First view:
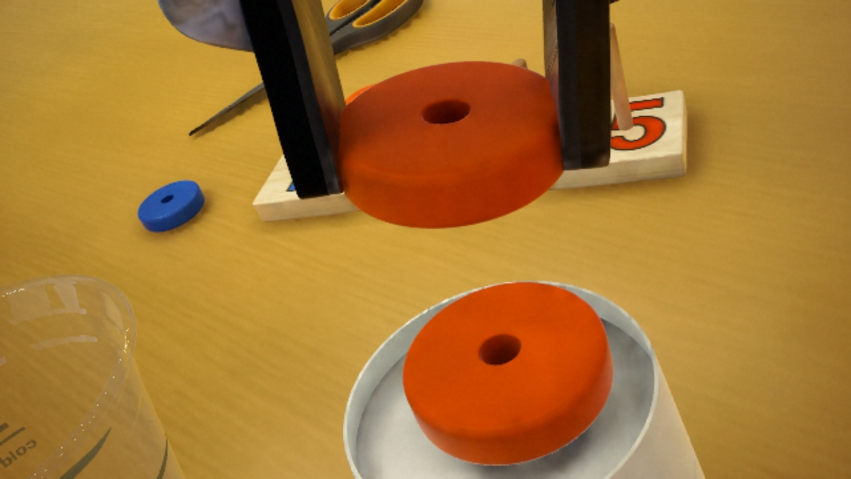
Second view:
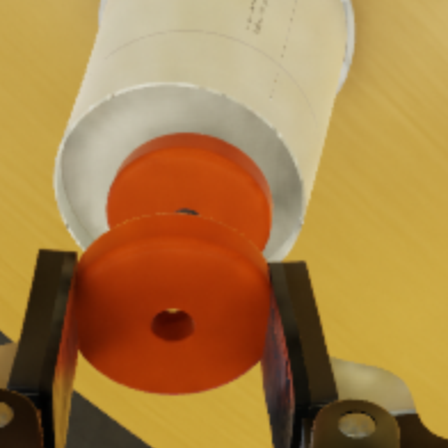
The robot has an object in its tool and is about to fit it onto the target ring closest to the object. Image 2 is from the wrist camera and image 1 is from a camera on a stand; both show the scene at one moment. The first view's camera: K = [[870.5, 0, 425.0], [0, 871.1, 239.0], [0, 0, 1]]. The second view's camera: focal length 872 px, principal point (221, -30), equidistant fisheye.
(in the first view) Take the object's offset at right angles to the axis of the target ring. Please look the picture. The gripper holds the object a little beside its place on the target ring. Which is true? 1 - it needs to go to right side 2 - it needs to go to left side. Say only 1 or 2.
2

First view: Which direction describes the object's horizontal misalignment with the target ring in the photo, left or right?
Right

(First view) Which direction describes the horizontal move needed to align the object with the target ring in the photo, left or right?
Left

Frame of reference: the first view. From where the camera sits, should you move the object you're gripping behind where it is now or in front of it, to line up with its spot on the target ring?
In front

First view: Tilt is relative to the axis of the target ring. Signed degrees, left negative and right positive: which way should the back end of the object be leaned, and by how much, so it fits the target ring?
-9°

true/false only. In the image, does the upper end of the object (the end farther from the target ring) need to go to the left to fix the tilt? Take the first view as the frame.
true
